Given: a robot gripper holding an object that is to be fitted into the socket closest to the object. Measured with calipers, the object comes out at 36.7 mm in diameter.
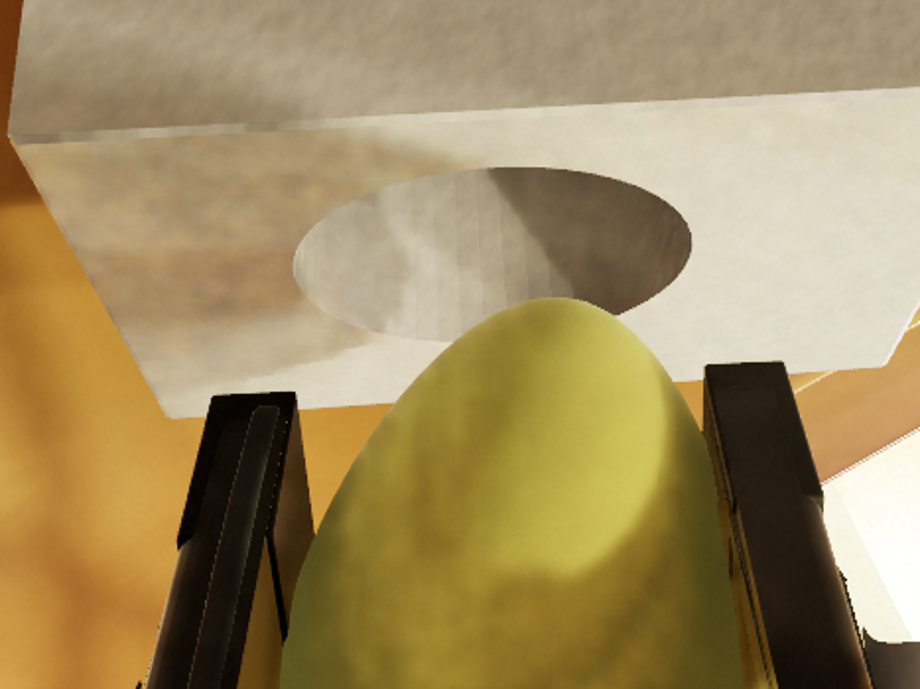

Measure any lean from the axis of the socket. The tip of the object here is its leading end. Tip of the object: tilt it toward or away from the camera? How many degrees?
Toward, 3°
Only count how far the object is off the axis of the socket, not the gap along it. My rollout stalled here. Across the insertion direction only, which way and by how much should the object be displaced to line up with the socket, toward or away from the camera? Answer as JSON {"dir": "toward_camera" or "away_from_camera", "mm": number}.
{"dir": "away_from_camera", "mm": 8}
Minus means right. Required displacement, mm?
6 mm
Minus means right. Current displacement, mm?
-6 mm
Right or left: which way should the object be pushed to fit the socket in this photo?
It should be pushed to the left.
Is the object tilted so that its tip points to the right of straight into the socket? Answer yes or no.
yes
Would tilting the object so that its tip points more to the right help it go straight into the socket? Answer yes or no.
no
